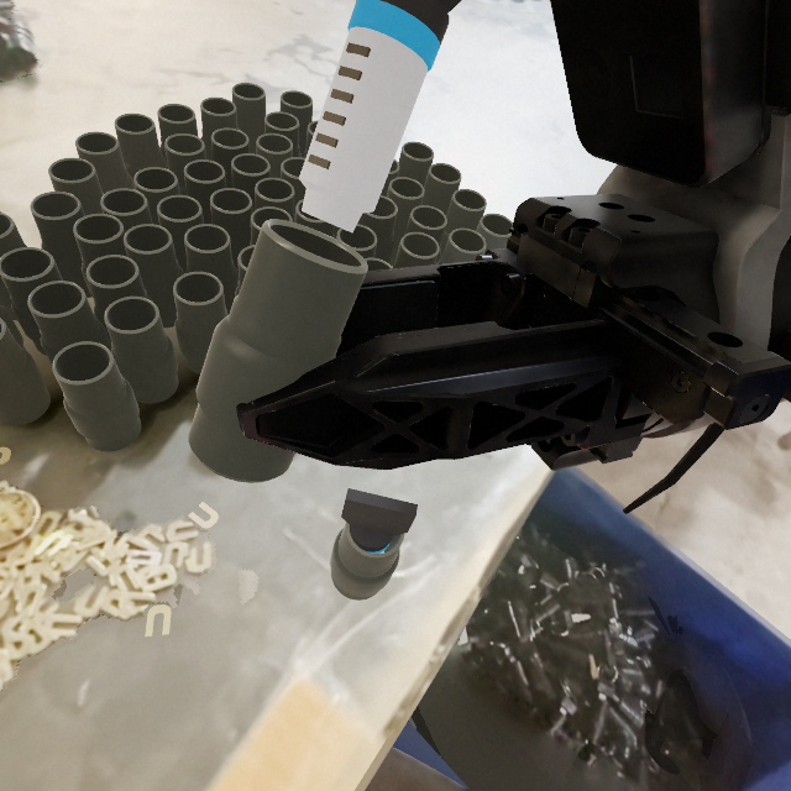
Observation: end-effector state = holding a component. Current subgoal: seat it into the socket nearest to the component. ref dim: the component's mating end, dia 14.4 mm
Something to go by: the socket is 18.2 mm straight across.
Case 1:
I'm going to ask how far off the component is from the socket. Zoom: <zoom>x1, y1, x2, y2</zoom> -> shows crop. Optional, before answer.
<zoom>140, 0, 520, 380</zoom>
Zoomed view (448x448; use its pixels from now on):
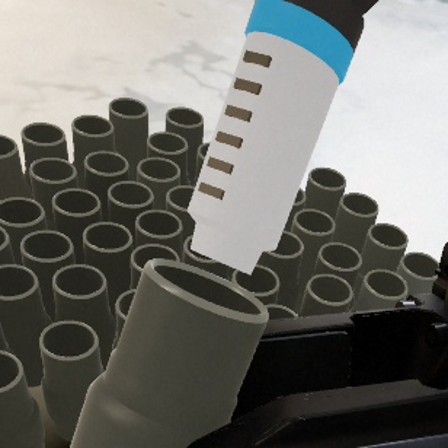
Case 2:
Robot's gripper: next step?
Swing the component's tail end 9 degrees toward the viewer, pivoting on its leading end. Then guide it straight in.
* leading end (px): x=220, y=262
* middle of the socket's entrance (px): x=210, y=286
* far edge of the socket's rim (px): x=214, y=276
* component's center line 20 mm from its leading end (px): x=267, y=131
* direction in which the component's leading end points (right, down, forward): [-0.38, 0.89, 0.25]
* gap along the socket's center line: 4.2 mm
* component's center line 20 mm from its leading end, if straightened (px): x=269, y=129
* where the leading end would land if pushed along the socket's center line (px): x=211, y=287
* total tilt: 9 degrees
